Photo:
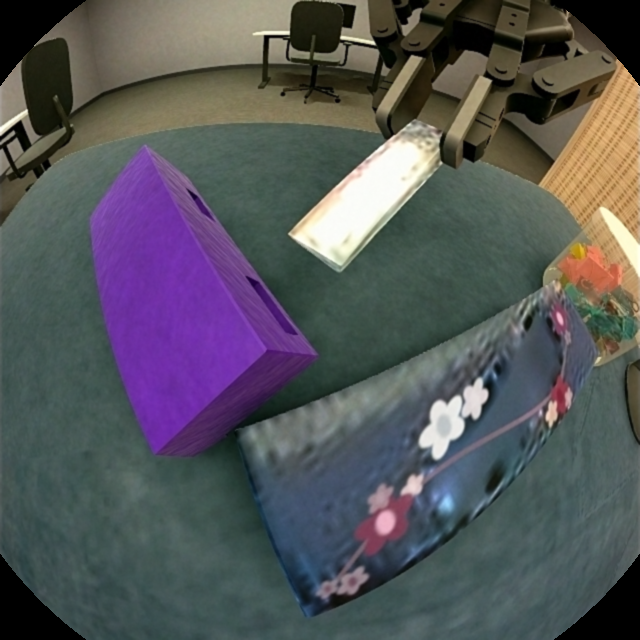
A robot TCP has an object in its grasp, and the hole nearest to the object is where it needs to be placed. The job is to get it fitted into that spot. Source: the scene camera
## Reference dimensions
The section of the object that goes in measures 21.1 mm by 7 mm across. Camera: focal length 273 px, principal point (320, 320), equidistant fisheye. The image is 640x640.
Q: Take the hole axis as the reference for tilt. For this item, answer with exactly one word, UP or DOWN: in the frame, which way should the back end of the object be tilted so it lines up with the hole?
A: DOWN
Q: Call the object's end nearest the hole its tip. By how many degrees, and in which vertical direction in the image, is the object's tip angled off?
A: 5° down
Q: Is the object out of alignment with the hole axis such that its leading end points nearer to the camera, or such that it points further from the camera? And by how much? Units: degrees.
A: 18 degrees nearer
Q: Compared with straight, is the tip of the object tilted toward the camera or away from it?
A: The tip is tilted 18° toward the camera.
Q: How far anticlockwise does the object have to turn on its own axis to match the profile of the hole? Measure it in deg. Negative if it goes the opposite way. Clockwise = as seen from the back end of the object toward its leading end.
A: -1
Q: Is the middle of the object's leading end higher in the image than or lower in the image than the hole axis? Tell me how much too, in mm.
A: 2.1 mm higher
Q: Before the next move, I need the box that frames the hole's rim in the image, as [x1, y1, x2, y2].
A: [246, 276, 296, 335]
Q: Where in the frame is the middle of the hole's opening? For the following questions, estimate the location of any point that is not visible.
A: (270, 304)
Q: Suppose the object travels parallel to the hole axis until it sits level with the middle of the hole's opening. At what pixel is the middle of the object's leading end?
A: (266, 298)
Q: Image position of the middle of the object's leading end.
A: (313, 255)
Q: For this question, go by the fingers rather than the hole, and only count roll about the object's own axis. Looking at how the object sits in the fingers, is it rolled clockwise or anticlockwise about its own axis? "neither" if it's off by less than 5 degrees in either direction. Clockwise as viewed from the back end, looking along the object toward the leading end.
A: neither
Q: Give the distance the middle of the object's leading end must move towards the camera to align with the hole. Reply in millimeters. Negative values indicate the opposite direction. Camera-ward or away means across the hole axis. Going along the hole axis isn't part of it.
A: 1.2
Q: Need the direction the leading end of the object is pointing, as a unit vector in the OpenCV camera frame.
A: [-0.63, 0.76, -0.16]
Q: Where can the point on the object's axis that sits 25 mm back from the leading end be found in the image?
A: (363, 203)
